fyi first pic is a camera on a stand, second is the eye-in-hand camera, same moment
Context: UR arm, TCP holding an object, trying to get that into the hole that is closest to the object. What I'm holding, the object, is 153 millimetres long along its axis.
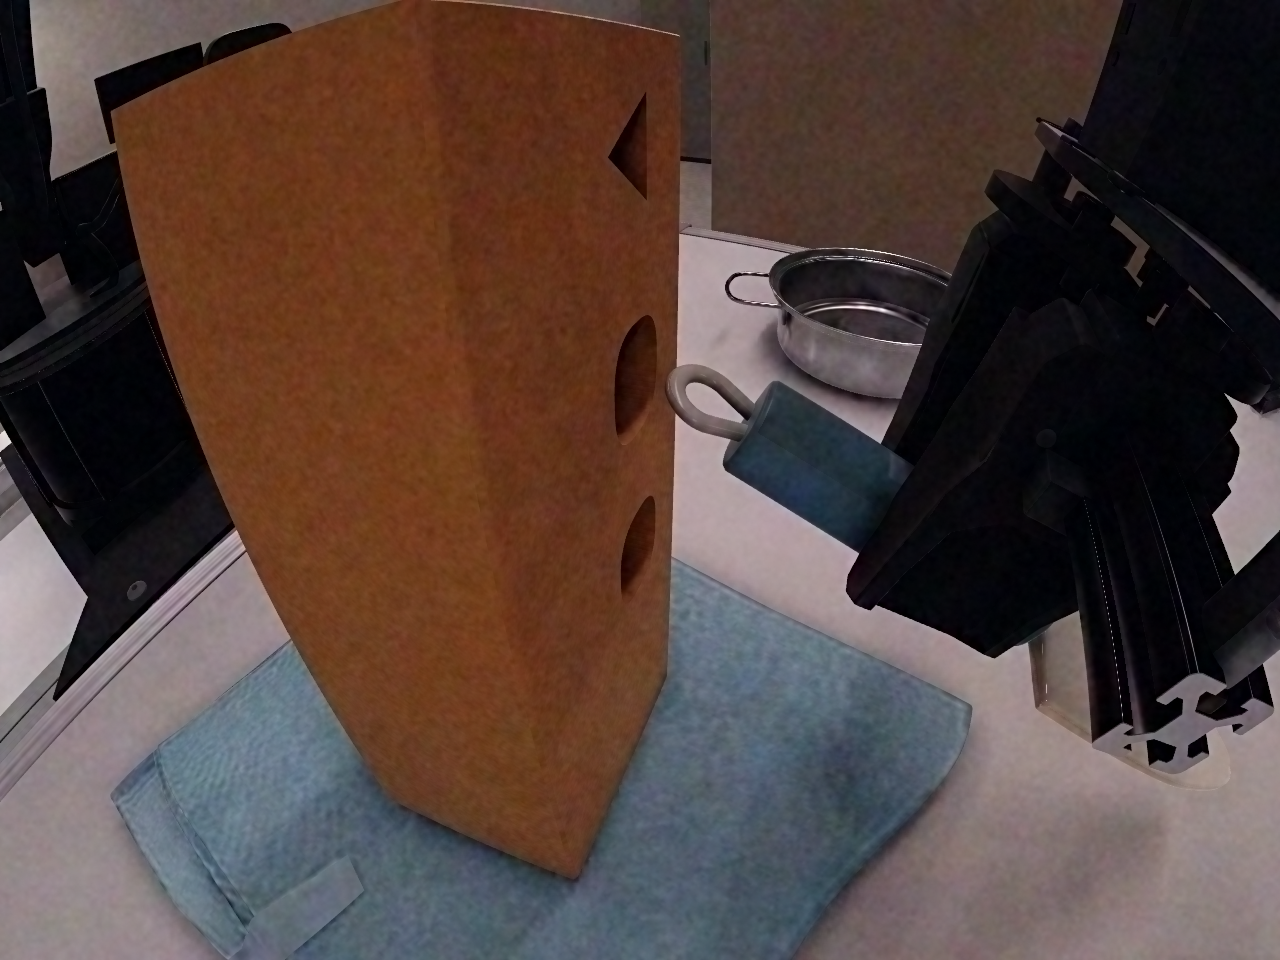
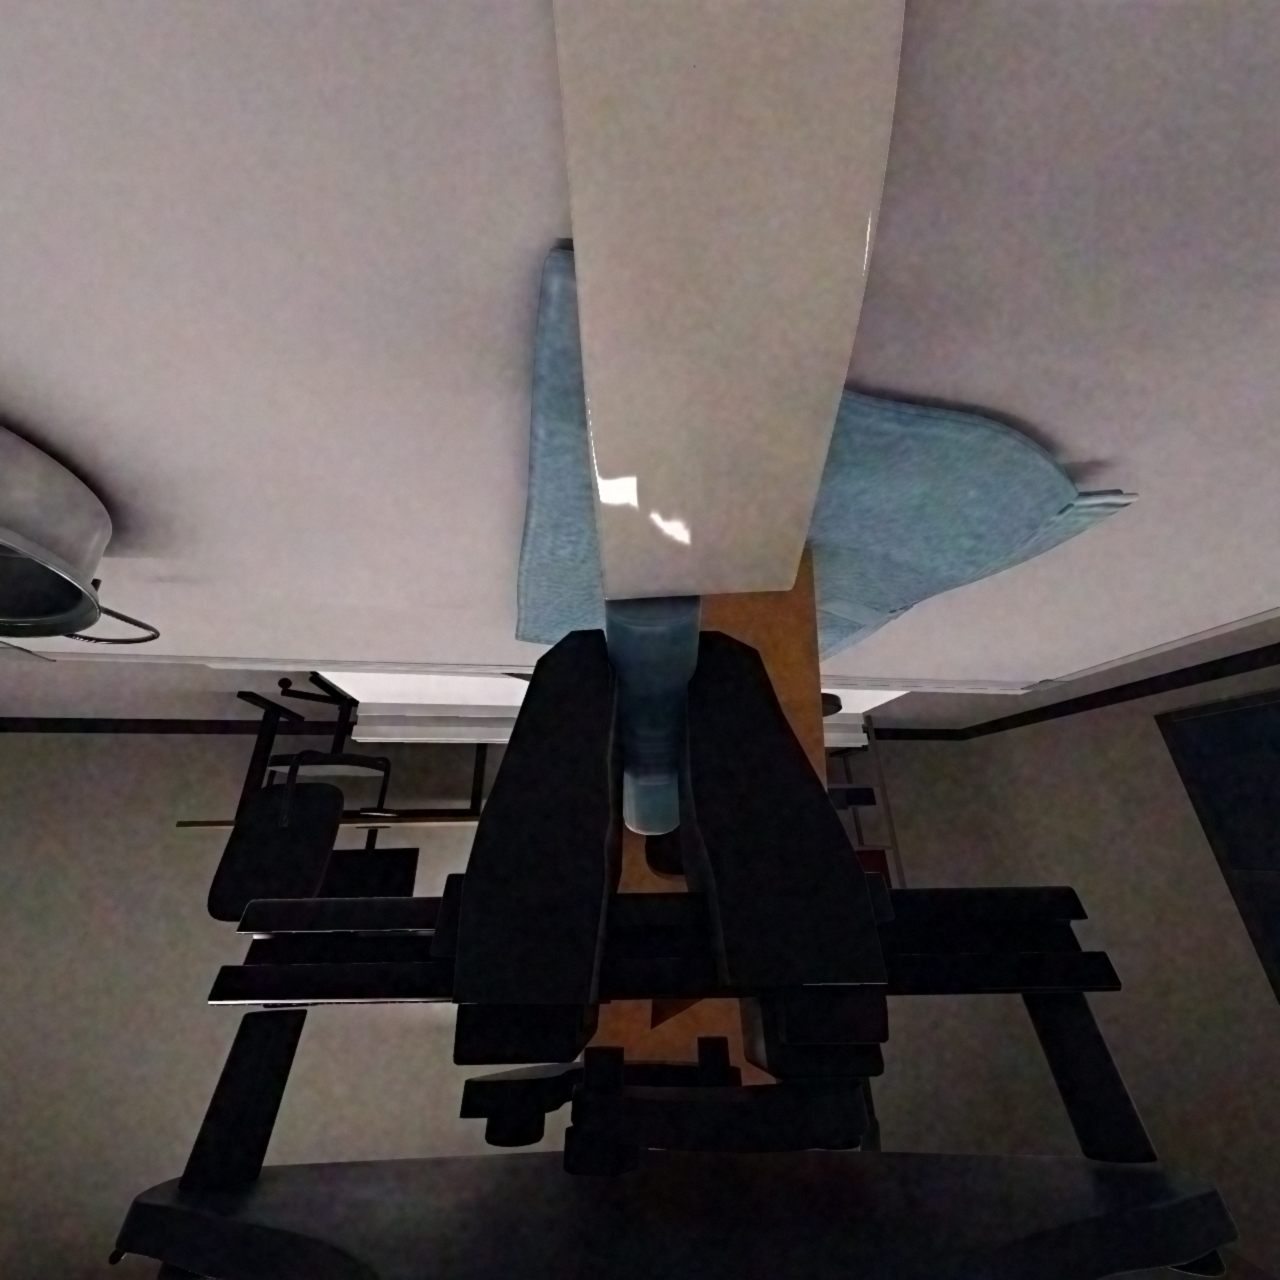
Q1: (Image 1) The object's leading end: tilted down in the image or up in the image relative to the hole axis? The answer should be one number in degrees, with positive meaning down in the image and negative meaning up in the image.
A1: -21.9
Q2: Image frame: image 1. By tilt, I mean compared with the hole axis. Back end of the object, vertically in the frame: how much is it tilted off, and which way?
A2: 21.9°, down
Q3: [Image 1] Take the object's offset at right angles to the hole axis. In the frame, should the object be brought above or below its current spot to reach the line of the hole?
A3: Below
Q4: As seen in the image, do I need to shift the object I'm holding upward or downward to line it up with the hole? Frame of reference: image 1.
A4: downward
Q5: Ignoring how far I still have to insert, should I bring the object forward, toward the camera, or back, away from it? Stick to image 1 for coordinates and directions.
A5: I should bring it forward.
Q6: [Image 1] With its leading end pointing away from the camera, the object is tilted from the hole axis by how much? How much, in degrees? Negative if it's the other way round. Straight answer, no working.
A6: -15.2
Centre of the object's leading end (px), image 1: [668, 375]
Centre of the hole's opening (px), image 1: [637, 379]
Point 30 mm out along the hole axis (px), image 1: [869, 420]
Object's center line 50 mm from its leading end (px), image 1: [946, 552]
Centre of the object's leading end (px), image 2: [652, 832]
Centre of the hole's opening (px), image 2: [678, 843]
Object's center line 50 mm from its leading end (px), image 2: [652, 687]
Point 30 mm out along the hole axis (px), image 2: [687, 845]
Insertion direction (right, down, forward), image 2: [0.02, 0.38, 0.93]
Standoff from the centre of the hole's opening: 2.2 mm
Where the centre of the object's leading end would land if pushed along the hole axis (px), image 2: [652, 832]
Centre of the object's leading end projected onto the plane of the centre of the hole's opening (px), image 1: [652, 372]
